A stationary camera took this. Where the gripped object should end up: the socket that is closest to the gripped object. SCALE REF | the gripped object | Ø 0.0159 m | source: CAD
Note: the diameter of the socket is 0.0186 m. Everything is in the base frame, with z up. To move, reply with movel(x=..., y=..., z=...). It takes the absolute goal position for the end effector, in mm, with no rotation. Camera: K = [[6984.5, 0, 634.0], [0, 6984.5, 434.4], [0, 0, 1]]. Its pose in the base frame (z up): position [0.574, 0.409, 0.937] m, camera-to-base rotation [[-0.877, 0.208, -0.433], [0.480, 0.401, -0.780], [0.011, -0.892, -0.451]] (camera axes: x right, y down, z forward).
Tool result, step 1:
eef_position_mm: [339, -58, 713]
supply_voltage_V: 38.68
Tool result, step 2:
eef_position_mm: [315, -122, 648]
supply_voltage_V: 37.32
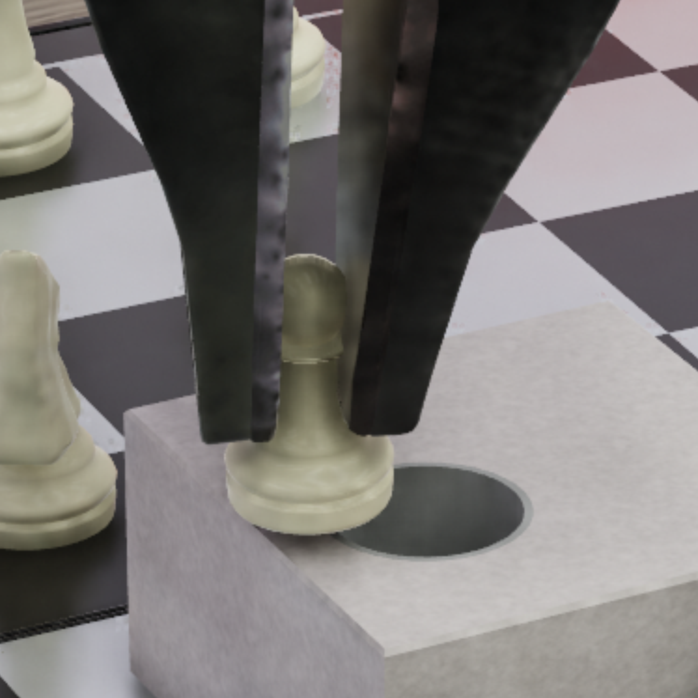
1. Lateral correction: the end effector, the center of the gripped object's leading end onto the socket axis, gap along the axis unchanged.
movel(x=304, y=-119, z=648)
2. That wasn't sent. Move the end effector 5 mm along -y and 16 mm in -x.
movel(x=299, y=-127, z=648)
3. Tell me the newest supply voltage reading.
37.32 V
